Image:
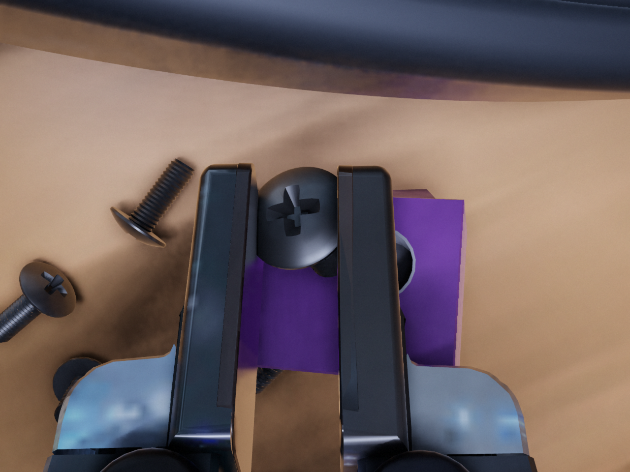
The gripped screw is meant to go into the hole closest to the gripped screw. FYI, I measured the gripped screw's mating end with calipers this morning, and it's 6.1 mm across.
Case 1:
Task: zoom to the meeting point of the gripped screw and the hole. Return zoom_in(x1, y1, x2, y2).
zoom_in(190, 100, 470, 380)
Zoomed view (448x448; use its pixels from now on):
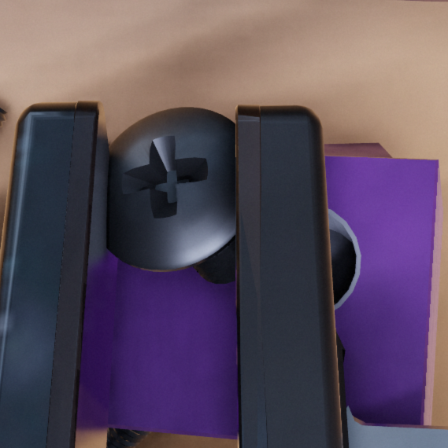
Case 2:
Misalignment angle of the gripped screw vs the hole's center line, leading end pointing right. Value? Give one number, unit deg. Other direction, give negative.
+6
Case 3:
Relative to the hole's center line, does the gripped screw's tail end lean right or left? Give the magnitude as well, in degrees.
left, 6 degrees
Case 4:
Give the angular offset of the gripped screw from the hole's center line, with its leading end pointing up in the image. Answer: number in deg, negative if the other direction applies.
-13
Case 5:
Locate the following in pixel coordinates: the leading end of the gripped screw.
x=228, y=258
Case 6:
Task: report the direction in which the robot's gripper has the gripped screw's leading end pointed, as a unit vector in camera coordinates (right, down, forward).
[0.31, 0.40, 0.86]
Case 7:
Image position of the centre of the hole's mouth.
x=300, y=261
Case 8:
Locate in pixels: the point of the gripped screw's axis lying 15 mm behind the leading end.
x=176, y=192
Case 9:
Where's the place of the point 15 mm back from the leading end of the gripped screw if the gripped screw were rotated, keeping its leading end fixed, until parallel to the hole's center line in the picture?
x=194, y=231
